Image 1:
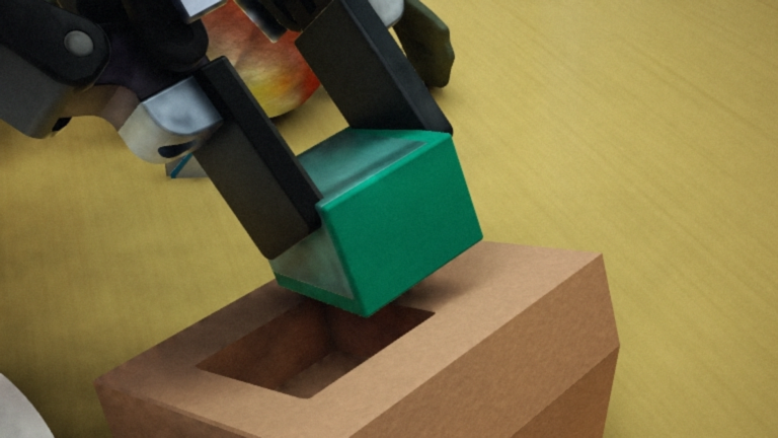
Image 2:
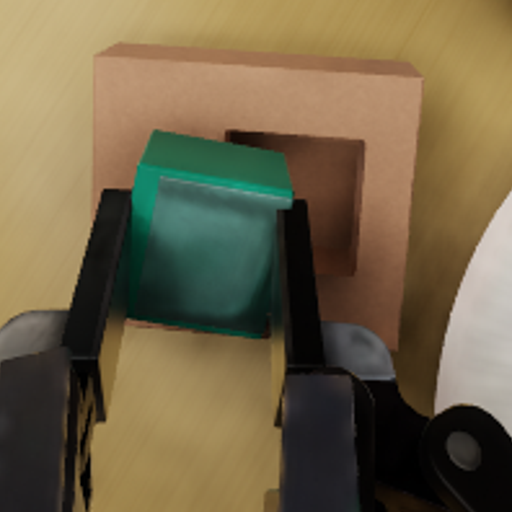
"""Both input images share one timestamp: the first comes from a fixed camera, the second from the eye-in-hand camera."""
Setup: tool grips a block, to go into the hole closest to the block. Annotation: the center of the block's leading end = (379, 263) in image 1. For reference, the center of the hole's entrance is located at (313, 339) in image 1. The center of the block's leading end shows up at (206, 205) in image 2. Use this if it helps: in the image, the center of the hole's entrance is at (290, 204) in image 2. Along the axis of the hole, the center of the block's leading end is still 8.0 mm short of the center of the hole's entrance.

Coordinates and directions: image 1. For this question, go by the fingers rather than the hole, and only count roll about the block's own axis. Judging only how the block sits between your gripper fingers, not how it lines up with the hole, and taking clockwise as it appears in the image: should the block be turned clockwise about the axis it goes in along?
No
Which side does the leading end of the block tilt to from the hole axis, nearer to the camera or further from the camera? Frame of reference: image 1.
Further
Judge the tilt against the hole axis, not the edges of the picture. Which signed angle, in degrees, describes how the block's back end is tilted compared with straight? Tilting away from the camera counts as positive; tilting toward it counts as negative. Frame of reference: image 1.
-4°
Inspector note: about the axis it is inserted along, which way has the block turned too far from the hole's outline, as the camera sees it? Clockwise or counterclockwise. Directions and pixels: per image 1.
clockwise
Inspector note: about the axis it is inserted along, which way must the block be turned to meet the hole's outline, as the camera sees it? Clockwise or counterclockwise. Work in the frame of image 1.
counterclockwise
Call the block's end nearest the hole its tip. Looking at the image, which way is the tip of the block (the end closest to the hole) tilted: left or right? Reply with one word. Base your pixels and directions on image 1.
right
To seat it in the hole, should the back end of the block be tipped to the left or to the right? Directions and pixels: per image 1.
right
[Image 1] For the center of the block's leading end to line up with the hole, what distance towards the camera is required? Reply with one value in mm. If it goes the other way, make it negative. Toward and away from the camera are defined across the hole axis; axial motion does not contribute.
11.8
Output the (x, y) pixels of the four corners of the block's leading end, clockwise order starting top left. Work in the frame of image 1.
(277, 286), (389, 216), (485, 238), (366, 320)
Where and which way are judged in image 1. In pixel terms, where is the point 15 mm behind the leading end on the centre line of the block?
(356, 202)
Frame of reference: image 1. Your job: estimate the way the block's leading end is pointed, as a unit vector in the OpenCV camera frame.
[0.31, 0.87, 0.38]
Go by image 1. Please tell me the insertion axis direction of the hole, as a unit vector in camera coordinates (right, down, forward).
[0.24, 0.92, 0.31]
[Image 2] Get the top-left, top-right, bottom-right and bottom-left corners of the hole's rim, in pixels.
(224, 129), (367, 139), (355, 277), (217, 265)
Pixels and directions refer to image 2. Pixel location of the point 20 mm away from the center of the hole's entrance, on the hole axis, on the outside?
(289, 240)
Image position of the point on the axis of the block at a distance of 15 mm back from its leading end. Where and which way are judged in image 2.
(203, 233)
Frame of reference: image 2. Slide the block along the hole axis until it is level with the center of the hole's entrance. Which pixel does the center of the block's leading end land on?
(210, 193)
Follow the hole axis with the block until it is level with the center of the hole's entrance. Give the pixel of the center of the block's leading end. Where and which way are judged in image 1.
(387, 296)
